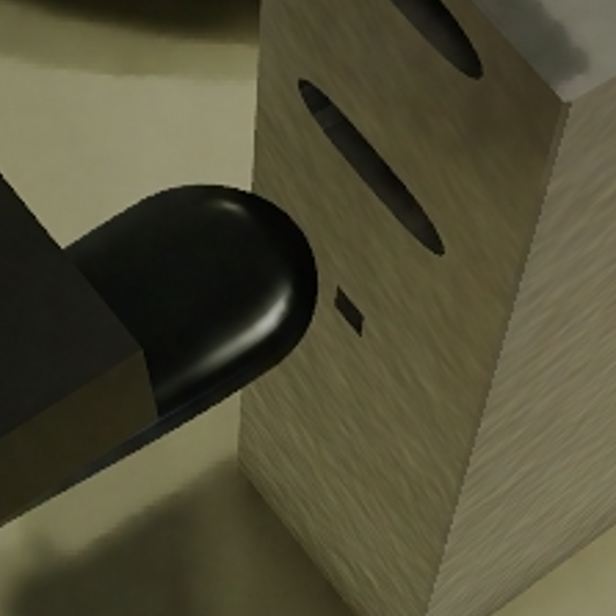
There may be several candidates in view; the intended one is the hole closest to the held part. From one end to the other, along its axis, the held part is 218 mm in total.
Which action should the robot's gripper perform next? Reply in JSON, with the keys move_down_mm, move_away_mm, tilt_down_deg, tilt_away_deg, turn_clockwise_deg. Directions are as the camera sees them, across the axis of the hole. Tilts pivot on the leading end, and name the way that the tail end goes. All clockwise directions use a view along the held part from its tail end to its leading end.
{"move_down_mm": -1.2, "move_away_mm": 1.6, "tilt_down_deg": -4, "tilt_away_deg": -4, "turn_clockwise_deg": 0}

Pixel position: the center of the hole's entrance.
(369, 166)

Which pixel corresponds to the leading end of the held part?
(295, 223)

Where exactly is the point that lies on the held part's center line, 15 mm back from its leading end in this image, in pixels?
(161, 312)

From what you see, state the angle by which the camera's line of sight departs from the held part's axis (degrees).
75°

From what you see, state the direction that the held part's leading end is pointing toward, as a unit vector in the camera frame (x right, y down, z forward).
[0.73, -0.54, 0.41]

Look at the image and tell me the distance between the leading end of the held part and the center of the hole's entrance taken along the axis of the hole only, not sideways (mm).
10 mm

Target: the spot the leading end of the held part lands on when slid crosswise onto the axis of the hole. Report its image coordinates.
(284, 214)

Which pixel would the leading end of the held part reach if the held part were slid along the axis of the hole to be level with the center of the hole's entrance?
(381, 173)

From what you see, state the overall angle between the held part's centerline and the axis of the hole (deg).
5°
